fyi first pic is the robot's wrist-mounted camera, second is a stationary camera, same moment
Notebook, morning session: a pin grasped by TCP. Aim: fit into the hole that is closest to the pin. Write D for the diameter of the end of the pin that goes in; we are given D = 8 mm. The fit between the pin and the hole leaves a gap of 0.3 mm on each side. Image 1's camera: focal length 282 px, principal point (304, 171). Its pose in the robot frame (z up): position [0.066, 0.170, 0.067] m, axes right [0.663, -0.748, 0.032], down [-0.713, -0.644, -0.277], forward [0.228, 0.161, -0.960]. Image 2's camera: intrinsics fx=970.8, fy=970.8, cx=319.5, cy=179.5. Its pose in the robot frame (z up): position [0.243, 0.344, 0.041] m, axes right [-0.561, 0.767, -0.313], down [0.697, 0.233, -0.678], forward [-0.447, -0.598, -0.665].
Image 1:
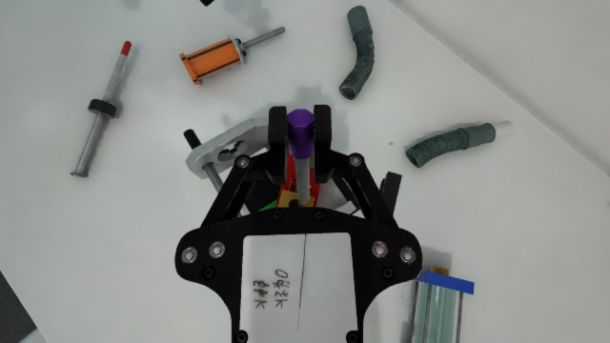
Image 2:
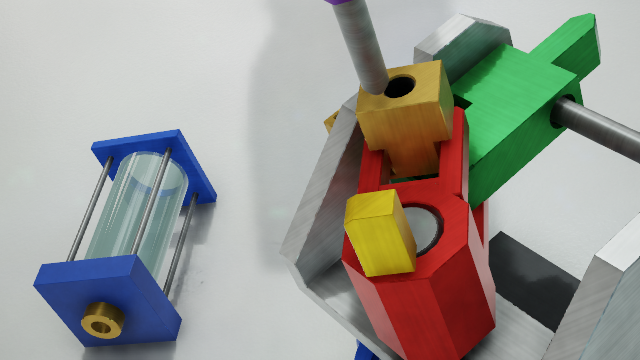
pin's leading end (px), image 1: (303, 201)
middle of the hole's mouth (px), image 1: (295, 205)
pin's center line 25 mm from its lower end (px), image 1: (302, 179)
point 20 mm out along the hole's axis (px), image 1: (295, 200)
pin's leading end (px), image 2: (377, 87)
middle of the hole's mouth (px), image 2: (398, 86)
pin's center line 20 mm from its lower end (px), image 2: (364, 51)
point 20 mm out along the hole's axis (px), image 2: (379, 30)
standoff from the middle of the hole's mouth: 3.7 mm
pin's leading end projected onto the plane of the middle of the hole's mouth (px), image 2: (380, 97)
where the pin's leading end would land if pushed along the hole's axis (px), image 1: (303, 202)
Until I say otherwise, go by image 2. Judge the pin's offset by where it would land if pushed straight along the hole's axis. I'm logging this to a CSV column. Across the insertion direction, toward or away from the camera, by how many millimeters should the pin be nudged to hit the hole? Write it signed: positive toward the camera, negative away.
-2.0
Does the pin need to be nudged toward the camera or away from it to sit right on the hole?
Away from it
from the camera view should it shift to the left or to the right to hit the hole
to the right
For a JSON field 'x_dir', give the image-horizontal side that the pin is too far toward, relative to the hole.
left
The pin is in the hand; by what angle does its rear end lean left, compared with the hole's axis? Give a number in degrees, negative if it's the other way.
-1
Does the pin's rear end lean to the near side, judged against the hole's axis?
yes
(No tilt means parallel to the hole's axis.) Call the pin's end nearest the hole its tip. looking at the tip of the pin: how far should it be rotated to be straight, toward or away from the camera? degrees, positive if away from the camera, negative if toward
-22°
